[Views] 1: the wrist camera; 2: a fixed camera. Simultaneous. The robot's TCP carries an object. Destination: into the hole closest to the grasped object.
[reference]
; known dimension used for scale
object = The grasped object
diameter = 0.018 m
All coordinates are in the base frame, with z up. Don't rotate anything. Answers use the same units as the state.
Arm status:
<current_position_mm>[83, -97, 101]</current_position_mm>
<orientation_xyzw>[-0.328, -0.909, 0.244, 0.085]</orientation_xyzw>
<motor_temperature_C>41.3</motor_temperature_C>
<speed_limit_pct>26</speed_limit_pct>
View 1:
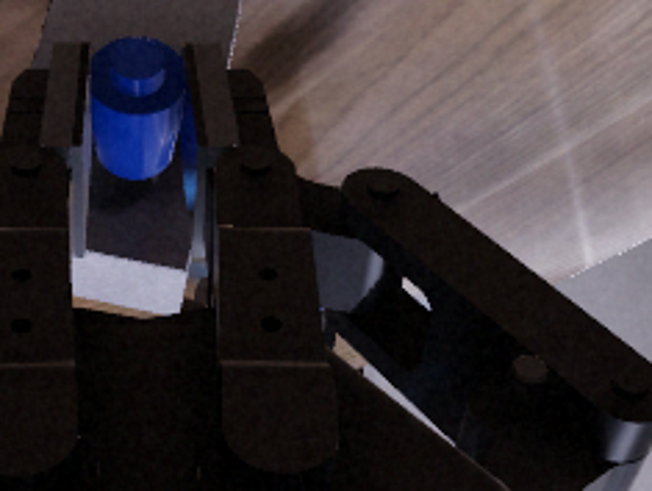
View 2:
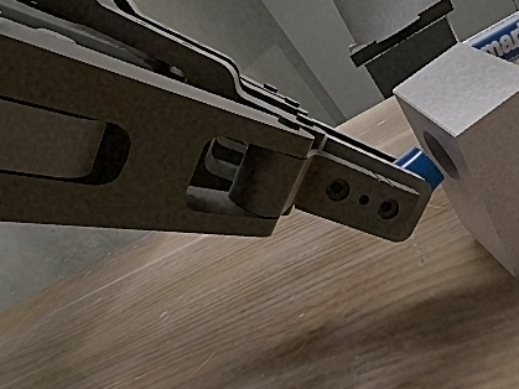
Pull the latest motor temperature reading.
41.3 C
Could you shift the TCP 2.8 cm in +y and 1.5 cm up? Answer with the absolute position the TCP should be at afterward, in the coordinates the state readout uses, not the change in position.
[83, -69, 116]
